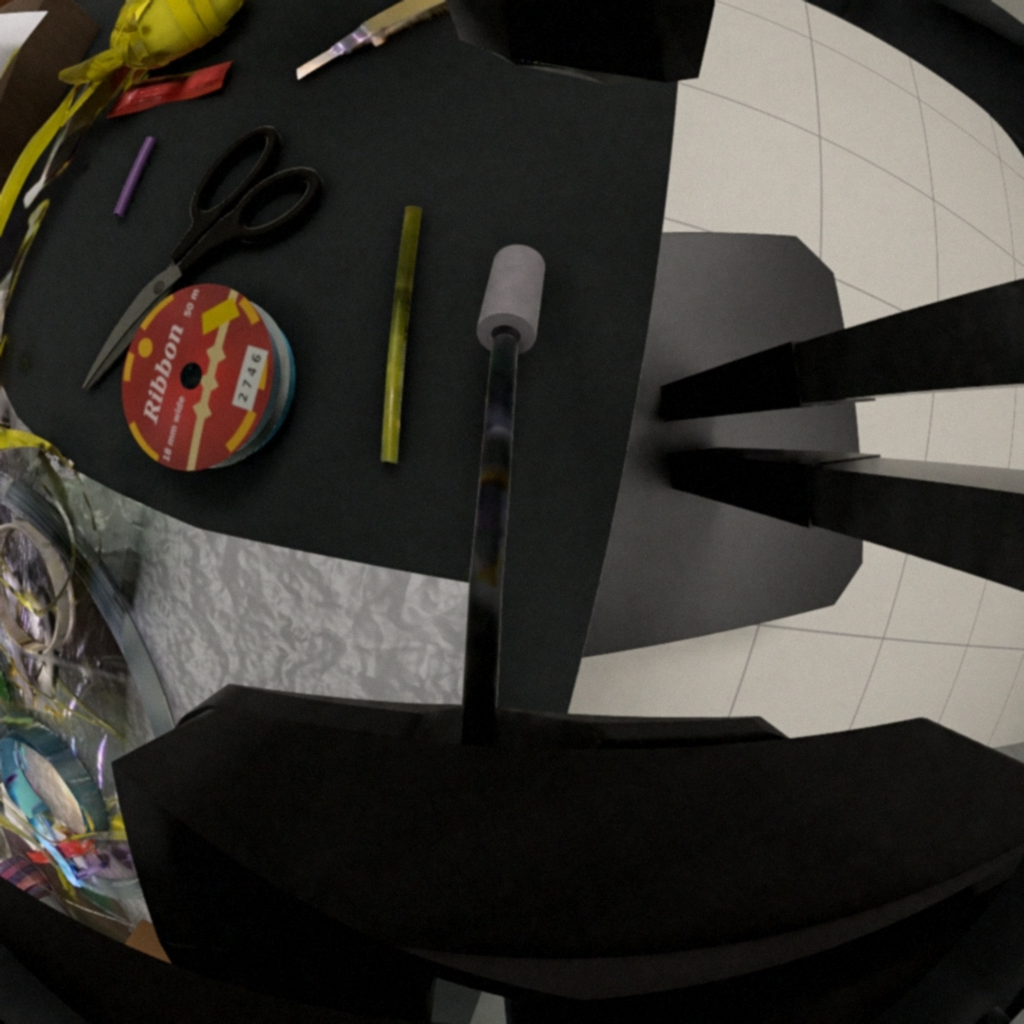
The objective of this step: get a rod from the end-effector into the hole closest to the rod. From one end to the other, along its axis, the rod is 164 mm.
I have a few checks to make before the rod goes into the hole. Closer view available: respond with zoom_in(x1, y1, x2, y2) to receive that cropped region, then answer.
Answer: zoom_in(450, 310, 550, 410)
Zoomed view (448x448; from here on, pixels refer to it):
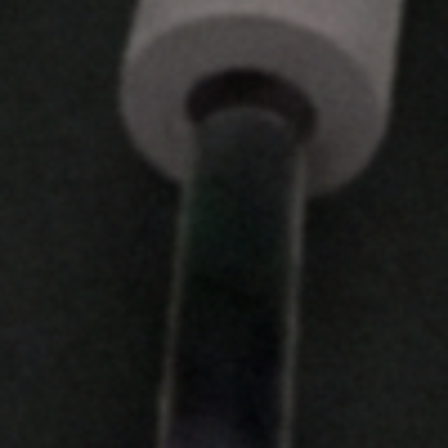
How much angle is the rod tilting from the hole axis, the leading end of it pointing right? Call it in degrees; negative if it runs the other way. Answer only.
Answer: -4.3
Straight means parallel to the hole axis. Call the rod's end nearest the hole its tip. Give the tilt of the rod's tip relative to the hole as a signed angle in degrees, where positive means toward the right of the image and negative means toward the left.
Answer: -4.3°
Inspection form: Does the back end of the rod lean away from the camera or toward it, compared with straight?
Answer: The back end leans 3.1° away from the camera.
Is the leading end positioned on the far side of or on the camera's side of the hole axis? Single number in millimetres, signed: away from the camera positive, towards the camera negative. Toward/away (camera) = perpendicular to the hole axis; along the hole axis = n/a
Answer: 0.5
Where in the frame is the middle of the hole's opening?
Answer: (251, 112)
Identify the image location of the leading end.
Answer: (247, 133)
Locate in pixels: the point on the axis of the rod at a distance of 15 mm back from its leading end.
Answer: (234, 302)
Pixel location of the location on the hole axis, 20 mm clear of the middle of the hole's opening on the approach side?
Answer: (212, 325)
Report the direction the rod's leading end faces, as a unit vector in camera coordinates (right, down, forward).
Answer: [0.05, -0.91, 0.40]
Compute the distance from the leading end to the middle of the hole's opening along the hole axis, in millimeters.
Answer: 1.6
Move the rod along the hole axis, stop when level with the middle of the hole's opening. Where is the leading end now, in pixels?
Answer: (250, 117)
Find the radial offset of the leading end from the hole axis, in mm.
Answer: 0.5
